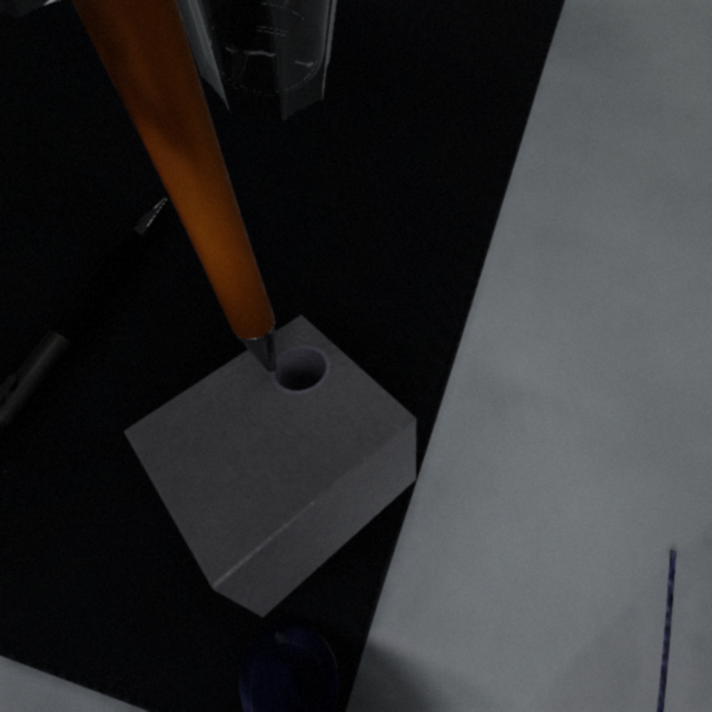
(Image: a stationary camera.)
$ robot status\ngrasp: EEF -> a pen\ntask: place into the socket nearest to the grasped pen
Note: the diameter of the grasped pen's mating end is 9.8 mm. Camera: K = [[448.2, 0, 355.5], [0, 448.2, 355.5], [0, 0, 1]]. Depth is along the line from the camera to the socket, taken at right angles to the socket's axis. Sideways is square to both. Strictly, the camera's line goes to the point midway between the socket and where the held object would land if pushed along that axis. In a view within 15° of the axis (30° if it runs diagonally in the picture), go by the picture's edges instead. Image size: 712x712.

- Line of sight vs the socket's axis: 38°
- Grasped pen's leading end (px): [271, 368]

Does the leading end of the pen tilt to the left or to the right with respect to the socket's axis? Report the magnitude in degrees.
Left, 1°
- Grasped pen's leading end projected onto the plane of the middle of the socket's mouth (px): [272, 370]
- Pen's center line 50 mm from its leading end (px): [204, 198]
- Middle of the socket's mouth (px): [300, 368]
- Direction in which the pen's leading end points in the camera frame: [0.08, 0.60, 0.79]

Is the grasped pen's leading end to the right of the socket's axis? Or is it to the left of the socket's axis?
Left

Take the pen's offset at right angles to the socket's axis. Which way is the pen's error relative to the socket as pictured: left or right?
Left

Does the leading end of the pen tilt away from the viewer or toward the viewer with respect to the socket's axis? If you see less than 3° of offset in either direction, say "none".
none

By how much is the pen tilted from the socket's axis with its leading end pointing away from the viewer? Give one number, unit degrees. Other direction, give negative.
1
